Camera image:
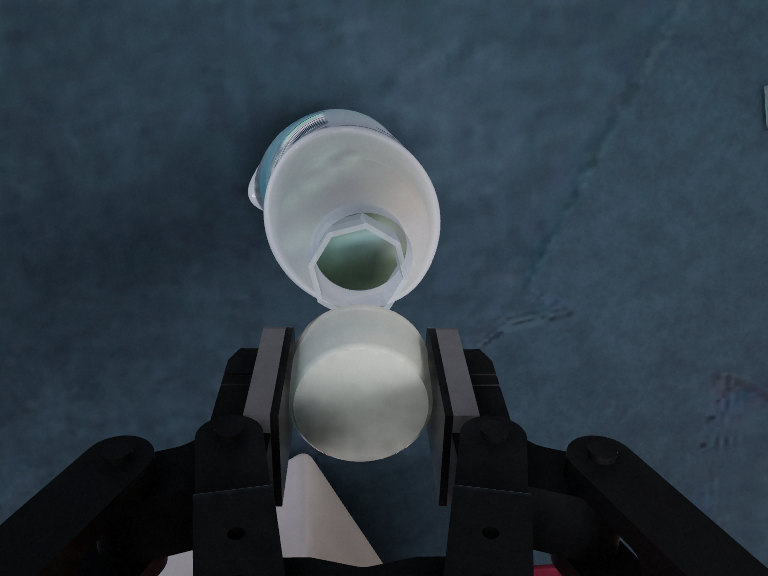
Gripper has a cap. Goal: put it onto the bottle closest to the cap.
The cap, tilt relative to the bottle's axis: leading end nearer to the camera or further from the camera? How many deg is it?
9.1 deg nearer
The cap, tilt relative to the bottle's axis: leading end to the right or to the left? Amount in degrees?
5.1 deg right
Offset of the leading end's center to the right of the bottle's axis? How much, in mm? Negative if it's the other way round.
-4
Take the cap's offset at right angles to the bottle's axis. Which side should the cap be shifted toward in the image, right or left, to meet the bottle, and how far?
Right, 4 mm
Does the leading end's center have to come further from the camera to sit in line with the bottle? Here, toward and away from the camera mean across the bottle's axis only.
No
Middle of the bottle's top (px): (358, 272)
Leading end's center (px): (360, 364)
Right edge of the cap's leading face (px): (427, 353)
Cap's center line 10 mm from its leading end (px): (360, 389)
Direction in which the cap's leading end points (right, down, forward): [-0.04, -0.45, 0.89]
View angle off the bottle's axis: 16.0 deg
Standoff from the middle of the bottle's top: 27 mm
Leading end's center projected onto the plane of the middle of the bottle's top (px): (353, 326)
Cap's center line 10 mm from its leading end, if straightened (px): (363, 382)
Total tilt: 10.4 deg
